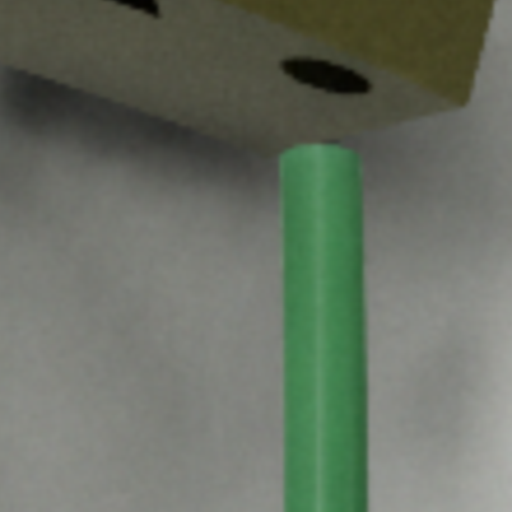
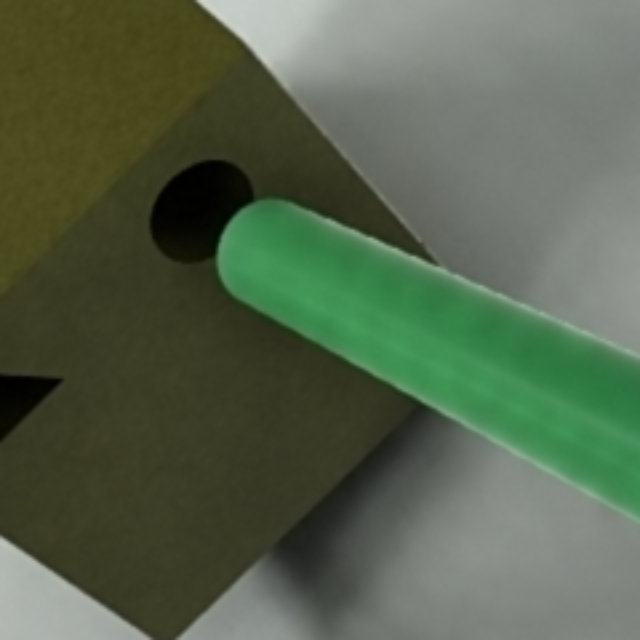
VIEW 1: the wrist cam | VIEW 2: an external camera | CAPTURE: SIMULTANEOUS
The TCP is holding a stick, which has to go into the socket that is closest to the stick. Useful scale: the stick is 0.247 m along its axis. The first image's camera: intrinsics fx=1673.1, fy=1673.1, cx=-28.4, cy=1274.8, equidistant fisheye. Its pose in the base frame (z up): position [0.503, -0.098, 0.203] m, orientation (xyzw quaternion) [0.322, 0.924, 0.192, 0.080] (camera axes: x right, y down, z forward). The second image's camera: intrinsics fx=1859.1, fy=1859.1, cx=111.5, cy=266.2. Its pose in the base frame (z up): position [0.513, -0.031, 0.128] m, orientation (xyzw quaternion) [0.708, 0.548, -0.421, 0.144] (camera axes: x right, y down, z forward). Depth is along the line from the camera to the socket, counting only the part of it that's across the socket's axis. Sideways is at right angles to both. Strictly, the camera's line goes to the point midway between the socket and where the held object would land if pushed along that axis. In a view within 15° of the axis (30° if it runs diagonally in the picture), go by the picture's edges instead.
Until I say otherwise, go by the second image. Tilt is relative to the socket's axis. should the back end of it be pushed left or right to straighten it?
left

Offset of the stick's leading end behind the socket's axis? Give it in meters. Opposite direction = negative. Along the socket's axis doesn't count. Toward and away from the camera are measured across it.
-0.0012

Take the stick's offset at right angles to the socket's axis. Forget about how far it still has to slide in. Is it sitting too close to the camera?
Yes

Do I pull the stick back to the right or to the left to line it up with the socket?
left

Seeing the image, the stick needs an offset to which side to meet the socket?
The left

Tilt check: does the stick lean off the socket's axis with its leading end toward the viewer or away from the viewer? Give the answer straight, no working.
away

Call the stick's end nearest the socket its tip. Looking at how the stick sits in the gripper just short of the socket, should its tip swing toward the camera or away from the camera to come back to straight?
Its tip should swing 13° toward the camera.
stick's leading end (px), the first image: (320, 160)
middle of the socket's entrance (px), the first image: (326, 76)
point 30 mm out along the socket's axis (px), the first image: (250, 346)
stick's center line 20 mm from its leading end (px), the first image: (323, 346)
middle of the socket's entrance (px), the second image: (202, 212)
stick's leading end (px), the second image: (265, 251)
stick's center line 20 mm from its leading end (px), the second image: (418, 329)
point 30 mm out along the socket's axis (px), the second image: (416, 433)
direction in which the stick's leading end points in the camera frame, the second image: [-0.41, -0.25, 0.87]
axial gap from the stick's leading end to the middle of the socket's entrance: 0.0092 m
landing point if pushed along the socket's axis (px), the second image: (206, 192)
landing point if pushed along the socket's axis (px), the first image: (343, 79)

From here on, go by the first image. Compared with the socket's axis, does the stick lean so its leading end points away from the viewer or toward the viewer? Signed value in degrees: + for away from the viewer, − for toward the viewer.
8

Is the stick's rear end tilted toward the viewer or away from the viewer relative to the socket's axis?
toward
